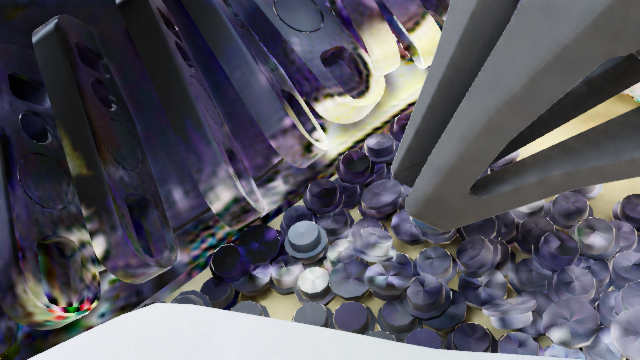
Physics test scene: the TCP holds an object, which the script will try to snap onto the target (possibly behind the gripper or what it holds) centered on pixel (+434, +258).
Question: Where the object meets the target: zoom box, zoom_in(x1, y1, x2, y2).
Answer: zoom_in(380, 150, 520, 290)
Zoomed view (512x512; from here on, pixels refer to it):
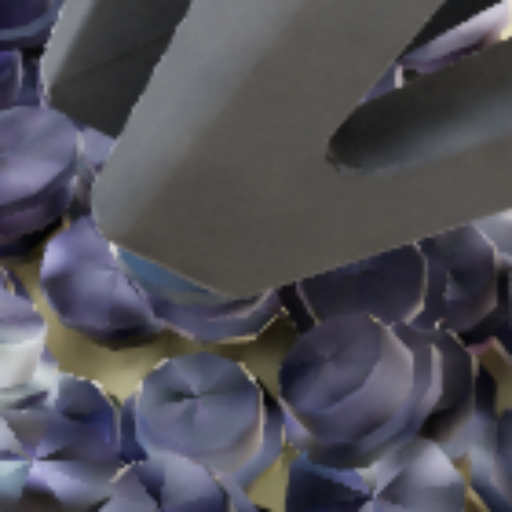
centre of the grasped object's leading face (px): [202, 234]
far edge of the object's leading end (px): [195, 166]
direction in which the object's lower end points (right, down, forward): [0.15, 0.70, 0.70]
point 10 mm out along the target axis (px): [189, 315]
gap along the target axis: 18.4 mm
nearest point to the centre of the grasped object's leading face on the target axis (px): [181, 241]
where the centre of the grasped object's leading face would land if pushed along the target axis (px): [216, 391]
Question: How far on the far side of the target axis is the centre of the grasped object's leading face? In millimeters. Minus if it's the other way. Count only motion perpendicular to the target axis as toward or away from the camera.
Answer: 0.5
